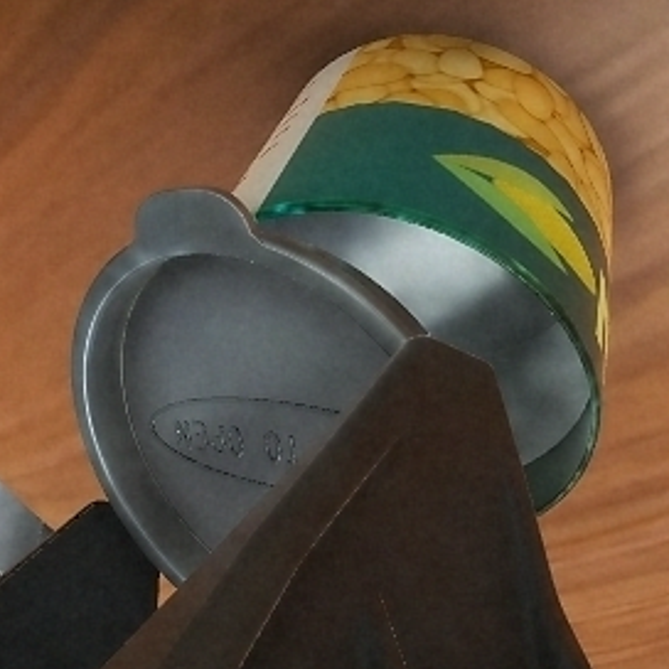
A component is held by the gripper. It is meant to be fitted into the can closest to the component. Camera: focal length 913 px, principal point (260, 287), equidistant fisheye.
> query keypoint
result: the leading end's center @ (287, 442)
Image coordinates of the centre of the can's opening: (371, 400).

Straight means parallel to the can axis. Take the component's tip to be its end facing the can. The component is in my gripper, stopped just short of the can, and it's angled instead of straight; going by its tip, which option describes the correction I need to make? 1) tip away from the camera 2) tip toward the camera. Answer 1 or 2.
2
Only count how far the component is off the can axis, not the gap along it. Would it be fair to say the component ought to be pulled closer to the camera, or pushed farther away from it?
pulled
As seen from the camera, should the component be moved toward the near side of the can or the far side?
near
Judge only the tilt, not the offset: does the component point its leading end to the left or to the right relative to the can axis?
right
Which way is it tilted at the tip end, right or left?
right
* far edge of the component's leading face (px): (231, 567)
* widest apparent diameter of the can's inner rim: 440 px
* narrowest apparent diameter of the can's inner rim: 304 px
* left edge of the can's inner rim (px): (168, 317)
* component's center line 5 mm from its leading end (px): (266, 460)
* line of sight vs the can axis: 47°
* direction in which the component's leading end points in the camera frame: [0.58, -0.35, 0.74]
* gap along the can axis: 10 mm
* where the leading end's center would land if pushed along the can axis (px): (311, 390)
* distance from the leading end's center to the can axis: 9 mm
